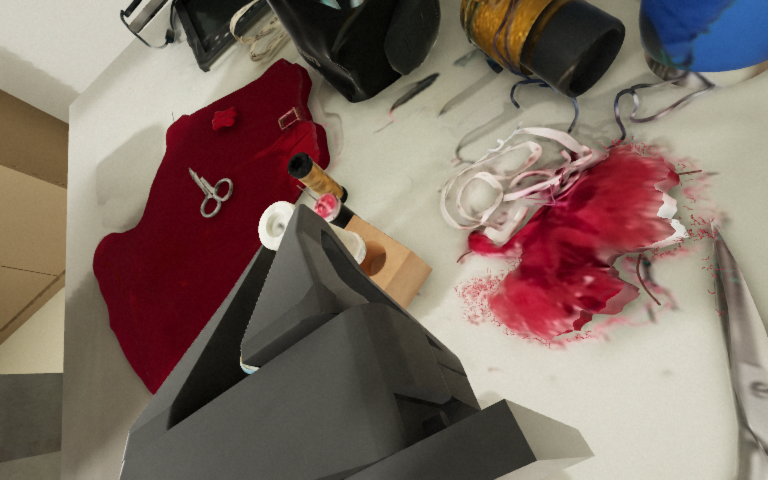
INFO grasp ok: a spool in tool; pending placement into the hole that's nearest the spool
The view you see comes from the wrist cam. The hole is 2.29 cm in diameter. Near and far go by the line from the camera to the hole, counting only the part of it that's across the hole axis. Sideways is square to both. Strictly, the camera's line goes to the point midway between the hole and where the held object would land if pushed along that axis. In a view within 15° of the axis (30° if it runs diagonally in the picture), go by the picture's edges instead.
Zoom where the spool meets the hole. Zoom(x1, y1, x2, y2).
zoom(260, 170, 440, 350)
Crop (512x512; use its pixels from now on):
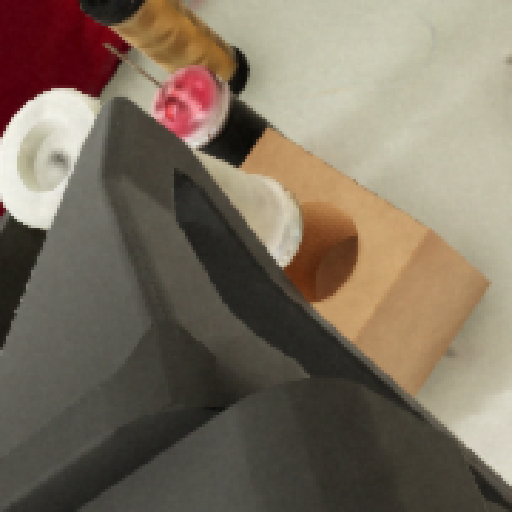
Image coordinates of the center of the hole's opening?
[310, 251]
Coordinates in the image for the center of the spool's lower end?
[260, 229]
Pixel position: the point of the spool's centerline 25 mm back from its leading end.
[183, 202]
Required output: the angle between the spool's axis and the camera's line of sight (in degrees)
32.4
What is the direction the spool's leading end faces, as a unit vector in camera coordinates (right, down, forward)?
[0.42, 0.21, 0.88]
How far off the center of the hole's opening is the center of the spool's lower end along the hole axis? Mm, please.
23.3 mm
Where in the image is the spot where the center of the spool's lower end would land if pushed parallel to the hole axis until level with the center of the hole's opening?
[313, 261]
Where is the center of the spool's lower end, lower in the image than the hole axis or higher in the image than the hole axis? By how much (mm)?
1.4 mm lower
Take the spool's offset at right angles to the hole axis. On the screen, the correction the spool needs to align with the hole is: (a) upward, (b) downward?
(a) upward
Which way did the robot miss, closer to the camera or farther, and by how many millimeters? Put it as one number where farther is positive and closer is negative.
-2.1 mm
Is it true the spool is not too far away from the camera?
Yes
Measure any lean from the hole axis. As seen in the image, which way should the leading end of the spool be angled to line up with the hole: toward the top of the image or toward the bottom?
bottom
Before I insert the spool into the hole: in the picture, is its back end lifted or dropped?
Dropped
